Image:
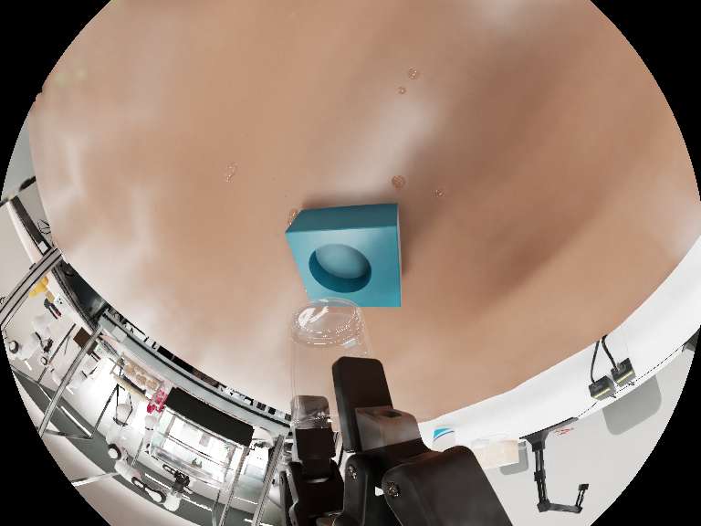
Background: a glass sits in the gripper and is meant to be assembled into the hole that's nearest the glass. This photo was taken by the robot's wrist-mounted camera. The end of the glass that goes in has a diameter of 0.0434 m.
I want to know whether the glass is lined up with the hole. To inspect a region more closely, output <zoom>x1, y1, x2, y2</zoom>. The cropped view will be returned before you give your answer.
<zoom>230, 200, 420, 390</zoom>
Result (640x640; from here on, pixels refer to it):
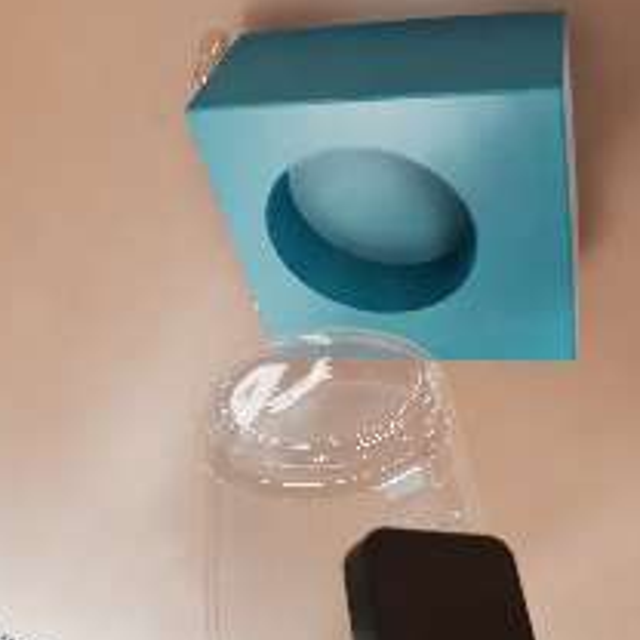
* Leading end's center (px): (319, 391)
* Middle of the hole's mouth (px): (369, 236)
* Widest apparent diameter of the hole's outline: 216 px
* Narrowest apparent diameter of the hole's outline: 160 px
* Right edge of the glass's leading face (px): (430, 390)
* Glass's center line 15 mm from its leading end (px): (331, 468)
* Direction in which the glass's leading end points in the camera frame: [-0.18, -0.71, 0.68]
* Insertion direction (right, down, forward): [0.18, -0.62, 0.77]
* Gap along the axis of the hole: 0.0413 m
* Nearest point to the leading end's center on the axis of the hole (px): (319, 391)
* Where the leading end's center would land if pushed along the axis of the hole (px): (369, 236)
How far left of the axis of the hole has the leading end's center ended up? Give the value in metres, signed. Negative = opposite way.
0.0000
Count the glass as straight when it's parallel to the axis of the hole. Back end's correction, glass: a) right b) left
b
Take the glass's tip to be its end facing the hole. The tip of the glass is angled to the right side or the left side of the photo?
It is angled to the left side.
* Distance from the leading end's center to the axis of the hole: 0.0000 m
